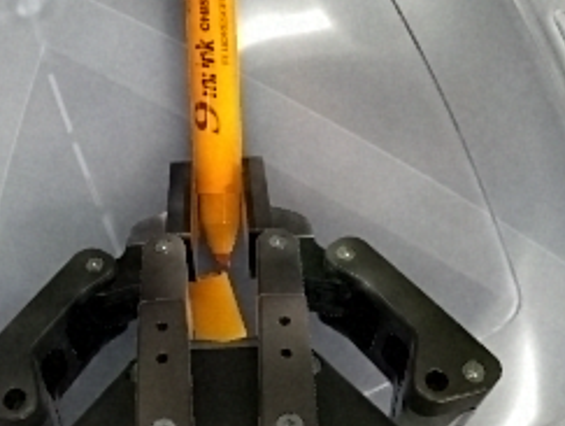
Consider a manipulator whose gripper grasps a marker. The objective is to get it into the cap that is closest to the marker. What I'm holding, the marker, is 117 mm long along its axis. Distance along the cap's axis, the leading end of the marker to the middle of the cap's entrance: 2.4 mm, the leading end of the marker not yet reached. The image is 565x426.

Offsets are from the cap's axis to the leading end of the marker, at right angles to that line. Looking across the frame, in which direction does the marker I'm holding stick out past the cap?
To the right.

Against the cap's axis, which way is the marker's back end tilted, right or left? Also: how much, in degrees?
13° right

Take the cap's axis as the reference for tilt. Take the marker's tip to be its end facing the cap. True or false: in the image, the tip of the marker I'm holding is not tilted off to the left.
False

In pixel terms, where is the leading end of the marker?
(224, 266)

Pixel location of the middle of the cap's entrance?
(204, 277)

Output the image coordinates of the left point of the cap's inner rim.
(186, 282)

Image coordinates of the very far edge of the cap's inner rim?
(204, 275)

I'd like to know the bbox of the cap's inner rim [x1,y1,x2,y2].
[186, 272, 223, 282]

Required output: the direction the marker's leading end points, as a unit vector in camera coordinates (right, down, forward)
[0.04, 1.00, 0.02]

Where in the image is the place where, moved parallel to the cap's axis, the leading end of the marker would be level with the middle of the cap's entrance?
(225, 272)
